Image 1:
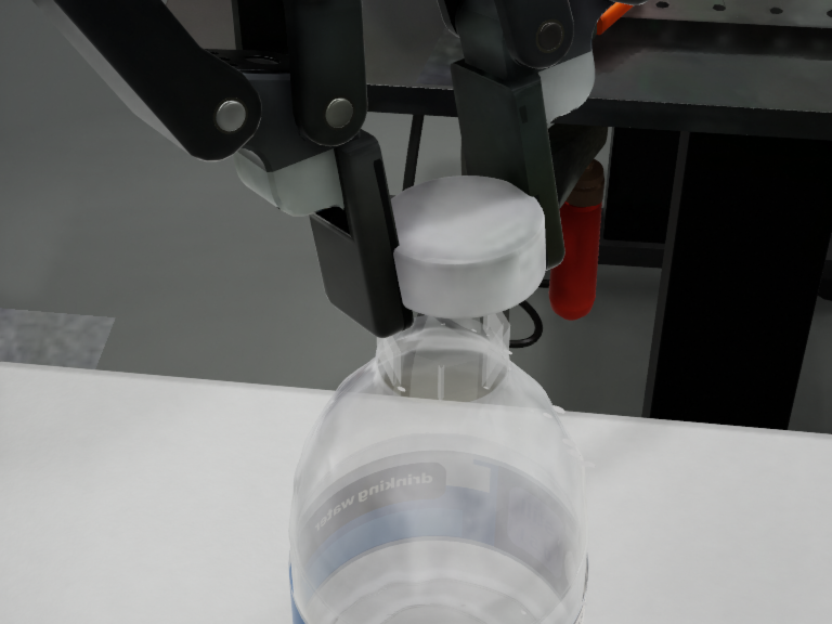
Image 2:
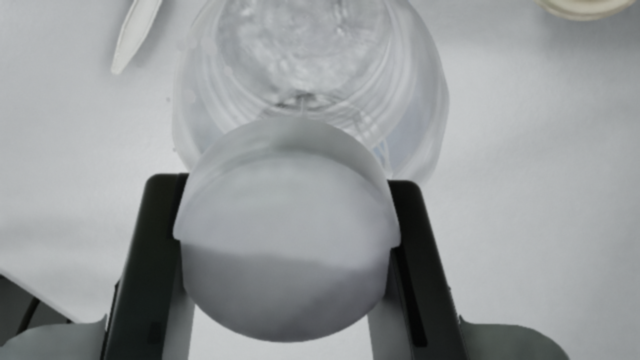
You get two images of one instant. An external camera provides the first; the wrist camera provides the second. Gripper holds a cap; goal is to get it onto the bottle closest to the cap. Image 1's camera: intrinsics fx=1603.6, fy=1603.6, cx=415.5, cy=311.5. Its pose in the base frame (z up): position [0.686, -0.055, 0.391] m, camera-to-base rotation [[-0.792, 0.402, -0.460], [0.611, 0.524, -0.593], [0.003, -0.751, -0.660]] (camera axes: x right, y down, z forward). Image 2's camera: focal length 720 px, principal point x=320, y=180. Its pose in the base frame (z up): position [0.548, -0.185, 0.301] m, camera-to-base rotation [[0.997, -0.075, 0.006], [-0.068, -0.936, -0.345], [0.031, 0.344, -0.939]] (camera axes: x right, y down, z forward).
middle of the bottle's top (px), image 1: x=442, y=323
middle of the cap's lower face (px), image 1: x=463, y=273
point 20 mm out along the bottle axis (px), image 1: x=443, y=237
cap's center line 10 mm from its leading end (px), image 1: x=460, y=226
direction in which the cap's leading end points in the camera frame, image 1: [0.07, 0.81, 0.58]
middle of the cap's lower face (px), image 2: x=287, y=209
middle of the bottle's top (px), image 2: x=316, y=185
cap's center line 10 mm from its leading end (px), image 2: x=287, y=247
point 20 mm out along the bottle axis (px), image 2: x=320, y=239
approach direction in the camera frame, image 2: [-0.03, -0.34, 0.94]
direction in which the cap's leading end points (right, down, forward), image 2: [-0.04, -0.45, 0.89]
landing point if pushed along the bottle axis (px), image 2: x=288, y=185
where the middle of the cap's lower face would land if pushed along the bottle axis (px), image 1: x=462, y=314
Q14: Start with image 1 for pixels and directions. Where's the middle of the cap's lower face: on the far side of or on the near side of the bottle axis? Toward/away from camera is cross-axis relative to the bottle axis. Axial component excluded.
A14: far side
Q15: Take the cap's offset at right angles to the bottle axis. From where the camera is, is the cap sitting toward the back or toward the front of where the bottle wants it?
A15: back
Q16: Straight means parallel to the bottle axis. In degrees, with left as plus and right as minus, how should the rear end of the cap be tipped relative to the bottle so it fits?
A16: -4°
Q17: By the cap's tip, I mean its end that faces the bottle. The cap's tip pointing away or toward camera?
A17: toward
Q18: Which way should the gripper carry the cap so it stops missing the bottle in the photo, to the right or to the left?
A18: It should carry it to the left.
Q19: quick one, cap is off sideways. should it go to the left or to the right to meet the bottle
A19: to the left
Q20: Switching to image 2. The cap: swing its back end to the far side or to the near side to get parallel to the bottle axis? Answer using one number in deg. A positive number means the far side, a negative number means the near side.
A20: -7
